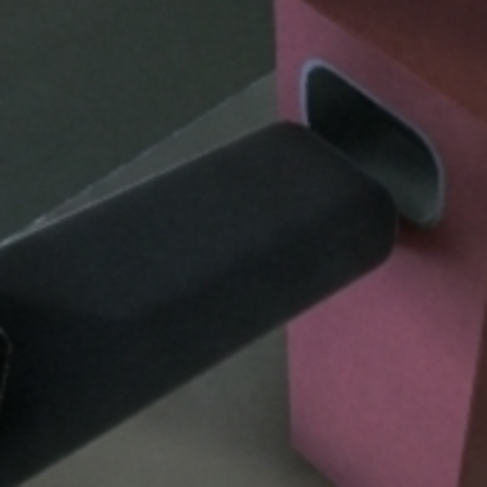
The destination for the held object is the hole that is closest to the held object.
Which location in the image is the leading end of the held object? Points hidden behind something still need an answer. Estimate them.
(351, 181)
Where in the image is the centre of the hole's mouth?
(370, 144)
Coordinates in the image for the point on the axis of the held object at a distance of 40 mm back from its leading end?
(73, 327)
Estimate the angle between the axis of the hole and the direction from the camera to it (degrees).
58 degrees
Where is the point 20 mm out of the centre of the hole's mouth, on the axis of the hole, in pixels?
(242, 211)
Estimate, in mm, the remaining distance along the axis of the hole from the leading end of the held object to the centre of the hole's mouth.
1.3 mm
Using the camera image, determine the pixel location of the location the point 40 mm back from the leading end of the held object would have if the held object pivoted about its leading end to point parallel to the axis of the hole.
(74, 330)
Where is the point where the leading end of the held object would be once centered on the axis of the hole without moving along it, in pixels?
(362, 148)
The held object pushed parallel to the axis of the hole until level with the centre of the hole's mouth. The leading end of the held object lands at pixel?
(358, 177)
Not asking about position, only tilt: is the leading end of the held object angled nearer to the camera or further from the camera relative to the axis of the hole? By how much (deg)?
further, 1 degree
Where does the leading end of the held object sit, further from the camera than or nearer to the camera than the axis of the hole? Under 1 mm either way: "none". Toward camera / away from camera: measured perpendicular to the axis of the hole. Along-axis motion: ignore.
further
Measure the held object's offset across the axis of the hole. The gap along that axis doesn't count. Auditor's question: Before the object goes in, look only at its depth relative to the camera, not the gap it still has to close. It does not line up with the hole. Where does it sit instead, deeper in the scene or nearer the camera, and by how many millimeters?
Deeper in the scene, 6.7 mm
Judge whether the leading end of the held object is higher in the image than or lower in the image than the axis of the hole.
lower
